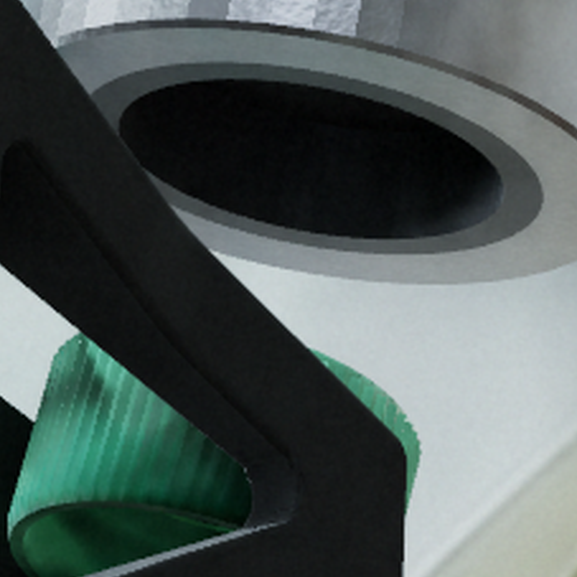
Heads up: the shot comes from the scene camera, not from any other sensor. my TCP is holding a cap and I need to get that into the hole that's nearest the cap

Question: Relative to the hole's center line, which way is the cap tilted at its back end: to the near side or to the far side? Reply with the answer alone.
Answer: near side
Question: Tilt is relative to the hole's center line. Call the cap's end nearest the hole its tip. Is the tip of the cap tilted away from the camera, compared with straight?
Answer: Yes
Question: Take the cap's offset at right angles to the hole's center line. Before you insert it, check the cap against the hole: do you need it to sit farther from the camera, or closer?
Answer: Farther
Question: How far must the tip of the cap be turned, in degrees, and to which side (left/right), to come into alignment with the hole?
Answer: 3.7 degrees, left
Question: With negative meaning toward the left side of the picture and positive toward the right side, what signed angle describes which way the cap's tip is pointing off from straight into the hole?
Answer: +3.7°
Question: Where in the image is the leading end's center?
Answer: [239, 399]
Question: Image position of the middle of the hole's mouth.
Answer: [311, 161]
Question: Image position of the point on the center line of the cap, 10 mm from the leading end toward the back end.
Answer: [210, 507]
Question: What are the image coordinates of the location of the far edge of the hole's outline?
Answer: [297, 230]
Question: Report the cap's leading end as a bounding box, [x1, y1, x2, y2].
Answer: [54, 310, 423, 484]
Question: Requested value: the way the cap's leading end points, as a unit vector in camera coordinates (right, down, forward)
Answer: [0.22, -0.88, 0.43]
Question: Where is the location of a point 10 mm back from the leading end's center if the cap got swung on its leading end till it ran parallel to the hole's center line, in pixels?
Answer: [217, 511]
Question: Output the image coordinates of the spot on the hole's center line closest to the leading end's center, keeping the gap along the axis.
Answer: [262, 411]
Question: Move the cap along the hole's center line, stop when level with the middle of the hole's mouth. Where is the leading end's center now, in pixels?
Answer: [288, 147]
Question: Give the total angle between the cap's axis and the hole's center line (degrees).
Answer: 5.0 degrees
